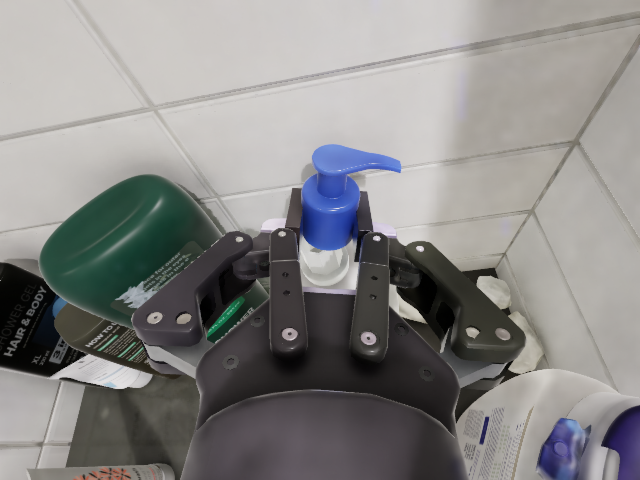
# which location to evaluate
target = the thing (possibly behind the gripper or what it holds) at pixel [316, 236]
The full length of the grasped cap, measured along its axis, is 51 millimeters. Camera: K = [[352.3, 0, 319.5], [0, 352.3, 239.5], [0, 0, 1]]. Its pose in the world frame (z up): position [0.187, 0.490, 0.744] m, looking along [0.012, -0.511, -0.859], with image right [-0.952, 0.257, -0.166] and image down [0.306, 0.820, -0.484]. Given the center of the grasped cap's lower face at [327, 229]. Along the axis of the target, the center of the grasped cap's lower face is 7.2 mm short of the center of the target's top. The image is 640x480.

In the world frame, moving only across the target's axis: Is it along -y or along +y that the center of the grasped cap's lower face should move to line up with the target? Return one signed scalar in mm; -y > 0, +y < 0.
+2.3
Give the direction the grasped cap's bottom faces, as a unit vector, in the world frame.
[0.23, 0.09, -0.97]
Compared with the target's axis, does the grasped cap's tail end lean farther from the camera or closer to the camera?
Farther
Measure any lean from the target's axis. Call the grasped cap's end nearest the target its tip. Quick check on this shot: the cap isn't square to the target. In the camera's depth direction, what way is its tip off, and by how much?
Toward the camera, 6°
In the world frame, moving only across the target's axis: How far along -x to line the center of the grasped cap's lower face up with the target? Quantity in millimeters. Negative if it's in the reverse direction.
-7.7
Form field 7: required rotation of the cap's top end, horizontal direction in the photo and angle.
Left, 13°
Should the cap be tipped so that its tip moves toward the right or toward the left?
Its tip should move toward the right.
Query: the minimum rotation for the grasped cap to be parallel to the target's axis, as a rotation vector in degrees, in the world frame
[-5, 13, 0]
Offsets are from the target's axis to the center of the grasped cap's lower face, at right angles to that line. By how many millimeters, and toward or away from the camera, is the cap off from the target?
2.3 mm toward the camera.
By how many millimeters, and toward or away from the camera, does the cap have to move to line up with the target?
2.3 mm away from the camera.
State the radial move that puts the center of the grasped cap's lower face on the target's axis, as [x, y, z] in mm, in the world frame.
[7.7, -2.3, 0.0]
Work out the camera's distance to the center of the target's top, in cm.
20.7 cm
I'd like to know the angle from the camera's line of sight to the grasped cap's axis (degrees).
40
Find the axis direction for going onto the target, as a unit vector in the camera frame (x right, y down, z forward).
[0.17, 0.48, 0.86]
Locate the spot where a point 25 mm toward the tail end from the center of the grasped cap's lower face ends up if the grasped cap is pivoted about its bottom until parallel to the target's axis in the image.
[320, 204]
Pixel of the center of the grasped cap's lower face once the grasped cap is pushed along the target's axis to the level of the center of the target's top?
[329, 235]
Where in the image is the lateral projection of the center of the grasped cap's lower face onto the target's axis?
[313, 230]
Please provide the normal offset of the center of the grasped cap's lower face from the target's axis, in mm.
8.1
